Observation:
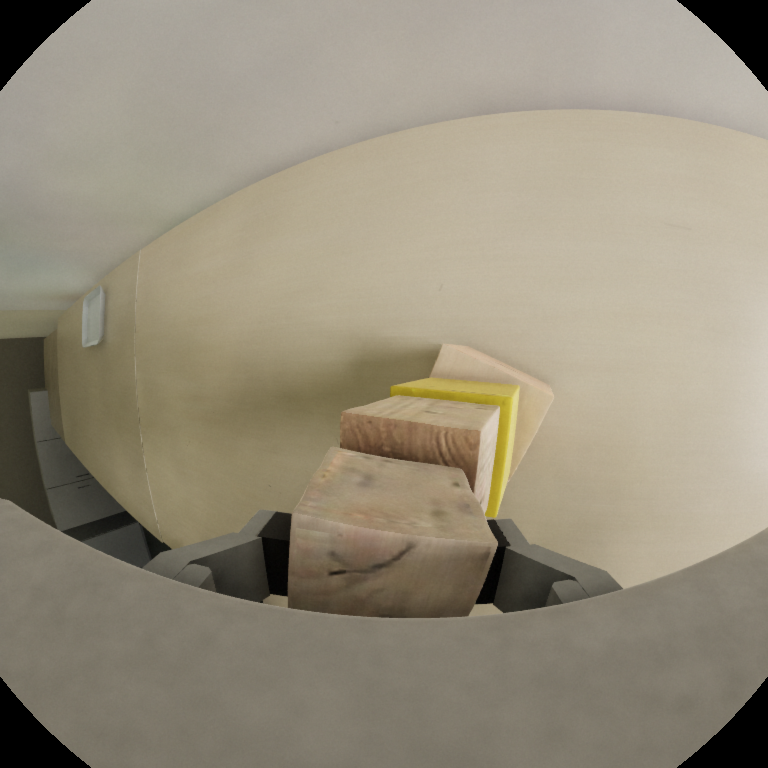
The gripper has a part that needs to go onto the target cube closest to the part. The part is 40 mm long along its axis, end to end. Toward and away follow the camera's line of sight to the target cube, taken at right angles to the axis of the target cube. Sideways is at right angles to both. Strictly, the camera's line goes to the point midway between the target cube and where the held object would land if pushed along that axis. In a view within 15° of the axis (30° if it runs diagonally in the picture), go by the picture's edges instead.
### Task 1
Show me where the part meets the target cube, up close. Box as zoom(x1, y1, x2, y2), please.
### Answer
zoom(210, 330, 540, 660)
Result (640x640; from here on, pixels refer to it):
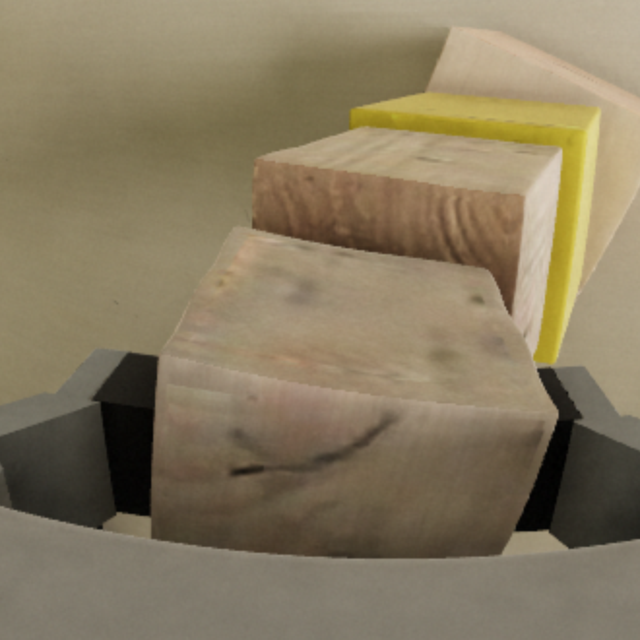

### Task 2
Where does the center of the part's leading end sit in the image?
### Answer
[341, 359]

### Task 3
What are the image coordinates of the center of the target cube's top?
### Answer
[369, 312]

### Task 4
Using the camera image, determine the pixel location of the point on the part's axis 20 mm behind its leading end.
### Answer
[336, 431]

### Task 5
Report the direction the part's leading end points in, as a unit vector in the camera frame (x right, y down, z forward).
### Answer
[0.03, -0.13, 0.99]

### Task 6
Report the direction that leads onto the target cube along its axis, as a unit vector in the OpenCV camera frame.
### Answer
[0.44, -0.08, 0.89]

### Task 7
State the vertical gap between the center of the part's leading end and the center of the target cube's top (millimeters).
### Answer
11.8

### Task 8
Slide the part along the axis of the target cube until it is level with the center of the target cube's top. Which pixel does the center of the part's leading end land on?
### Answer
[370, 331]

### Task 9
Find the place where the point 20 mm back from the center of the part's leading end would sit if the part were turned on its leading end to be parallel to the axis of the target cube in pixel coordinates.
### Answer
[276, 418]

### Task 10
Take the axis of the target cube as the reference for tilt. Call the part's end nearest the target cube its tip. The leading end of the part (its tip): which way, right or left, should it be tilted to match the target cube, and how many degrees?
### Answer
Right, 20°

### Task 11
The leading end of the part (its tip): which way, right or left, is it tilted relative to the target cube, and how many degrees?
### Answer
Left, 20°

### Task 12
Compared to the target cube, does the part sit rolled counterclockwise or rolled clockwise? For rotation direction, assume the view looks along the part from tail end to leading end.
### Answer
clockwise

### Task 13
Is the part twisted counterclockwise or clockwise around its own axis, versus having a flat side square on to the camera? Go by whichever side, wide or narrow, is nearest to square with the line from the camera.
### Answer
clockwise

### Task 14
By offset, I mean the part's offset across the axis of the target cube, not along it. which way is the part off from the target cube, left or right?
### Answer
right

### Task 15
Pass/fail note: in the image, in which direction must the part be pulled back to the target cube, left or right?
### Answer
Left

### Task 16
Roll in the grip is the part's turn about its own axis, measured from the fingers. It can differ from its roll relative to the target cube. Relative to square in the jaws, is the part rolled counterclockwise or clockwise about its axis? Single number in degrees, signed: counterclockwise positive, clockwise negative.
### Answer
-8

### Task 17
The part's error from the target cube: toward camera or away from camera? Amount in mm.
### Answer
Away from camera, 2.8 mm.
